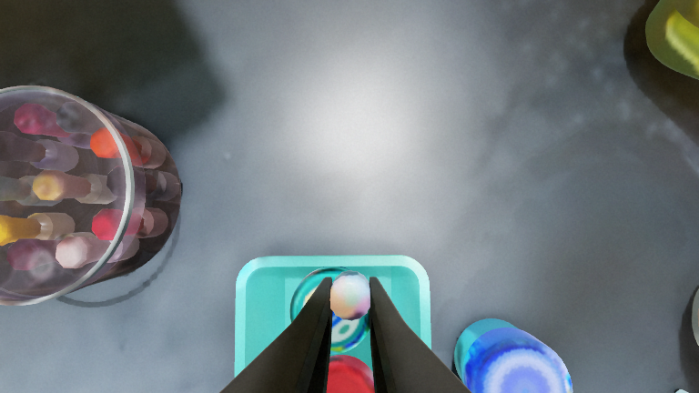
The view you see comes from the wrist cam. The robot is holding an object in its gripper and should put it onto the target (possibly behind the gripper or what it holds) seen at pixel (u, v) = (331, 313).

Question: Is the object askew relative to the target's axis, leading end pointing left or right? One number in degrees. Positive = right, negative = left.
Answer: +1

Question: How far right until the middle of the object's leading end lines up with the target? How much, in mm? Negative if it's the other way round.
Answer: -7

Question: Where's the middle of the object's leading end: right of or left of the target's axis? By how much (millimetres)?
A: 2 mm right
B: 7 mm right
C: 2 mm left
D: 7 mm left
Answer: B

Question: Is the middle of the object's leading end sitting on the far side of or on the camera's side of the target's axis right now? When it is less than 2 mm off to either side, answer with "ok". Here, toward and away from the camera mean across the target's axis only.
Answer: Camera's side

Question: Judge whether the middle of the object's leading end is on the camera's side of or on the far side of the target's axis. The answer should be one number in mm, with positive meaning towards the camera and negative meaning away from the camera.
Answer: +11

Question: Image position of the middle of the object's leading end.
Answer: [350, 290]

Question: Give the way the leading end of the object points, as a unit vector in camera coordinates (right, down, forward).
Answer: [0.03, 0.04, 1.00]

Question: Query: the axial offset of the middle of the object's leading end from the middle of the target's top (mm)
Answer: 0

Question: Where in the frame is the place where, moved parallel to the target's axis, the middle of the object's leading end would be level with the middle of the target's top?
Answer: [350, 289]

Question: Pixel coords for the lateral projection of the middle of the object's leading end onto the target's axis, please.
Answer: [330, 313]
